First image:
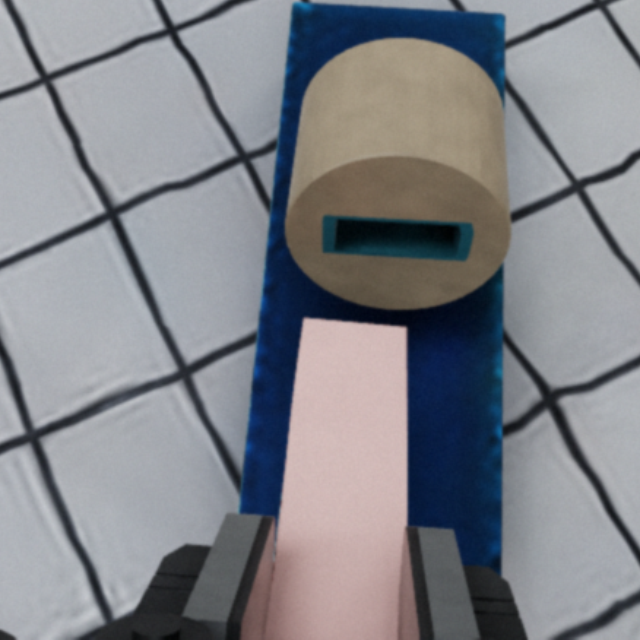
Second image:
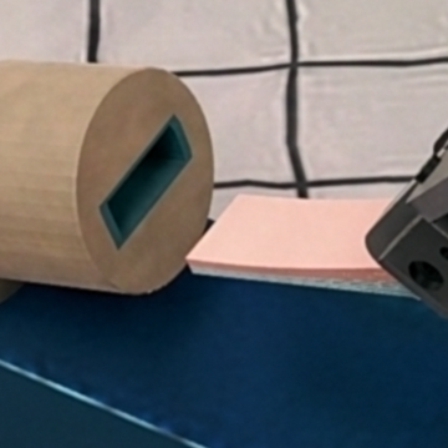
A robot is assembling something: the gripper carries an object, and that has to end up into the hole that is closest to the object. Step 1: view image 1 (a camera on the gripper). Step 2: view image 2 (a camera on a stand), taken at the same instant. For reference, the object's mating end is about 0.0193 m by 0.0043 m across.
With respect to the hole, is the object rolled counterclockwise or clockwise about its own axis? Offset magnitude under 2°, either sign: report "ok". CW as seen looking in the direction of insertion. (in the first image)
ok

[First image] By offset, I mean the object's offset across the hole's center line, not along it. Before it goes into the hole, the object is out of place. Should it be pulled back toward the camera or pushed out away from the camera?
Pulled back

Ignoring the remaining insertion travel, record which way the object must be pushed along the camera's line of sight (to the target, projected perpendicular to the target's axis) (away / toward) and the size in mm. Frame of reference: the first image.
Toward, 5.3 mm

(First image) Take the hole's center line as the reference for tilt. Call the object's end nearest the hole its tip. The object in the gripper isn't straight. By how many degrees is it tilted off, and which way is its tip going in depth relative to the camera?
4°, tip away from the camera

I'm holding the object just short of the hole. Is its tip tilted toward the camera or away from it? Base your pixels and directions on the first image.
Away from the camera.

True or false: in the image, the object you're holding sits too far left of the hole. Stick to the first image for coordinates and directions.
True

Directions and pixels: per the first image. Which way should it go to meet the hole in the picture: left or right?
Right

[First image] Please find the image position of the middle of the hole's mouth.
[397, 238]

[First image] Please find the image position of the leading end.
[355, 328]

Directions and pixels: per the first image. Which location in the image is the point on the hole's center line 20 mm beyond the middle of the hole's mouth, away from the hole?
[393, 320]

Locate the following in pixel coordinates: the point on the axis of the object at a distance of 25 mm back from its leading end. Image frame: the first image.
[346, 440]

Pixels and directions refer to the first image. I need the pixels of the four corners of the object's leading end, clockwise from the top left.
[303, 317], [407, 325], [405, 338], [303, 331]

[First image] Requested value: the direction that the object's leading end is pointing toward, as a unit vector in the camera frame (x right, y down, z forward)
[0.05, -0.66, 0.75]

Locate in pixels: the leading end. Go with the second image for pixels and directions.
[215, 233]

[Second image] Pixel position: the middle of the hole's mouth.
[147, 180]

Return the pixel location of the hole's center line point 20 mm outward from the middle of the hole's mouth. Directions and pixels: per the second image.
[232, 188]

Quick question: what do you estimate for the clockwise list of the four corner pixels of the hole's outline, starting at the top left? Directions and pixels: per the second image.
[171, 122], [186, 158], [122, 239], [105, 202]

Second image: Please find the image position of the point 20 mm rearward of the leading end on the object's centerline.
[302, 237]

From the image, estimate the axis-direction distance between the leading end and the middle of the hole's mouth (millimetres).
18.1 mm

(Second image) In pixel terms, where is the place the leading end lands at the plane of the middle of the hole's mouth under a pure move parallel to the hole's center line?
[138, 225]

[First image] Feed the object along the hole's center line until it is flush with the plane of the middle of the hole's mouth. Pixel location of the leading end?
[360, 255]

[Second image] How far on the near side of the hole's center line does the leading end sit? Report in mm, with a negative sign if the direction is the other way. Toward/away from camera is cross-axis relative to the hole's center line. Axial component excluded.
1.4

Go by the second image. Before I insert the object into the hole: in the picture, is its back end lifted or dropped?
Lifted
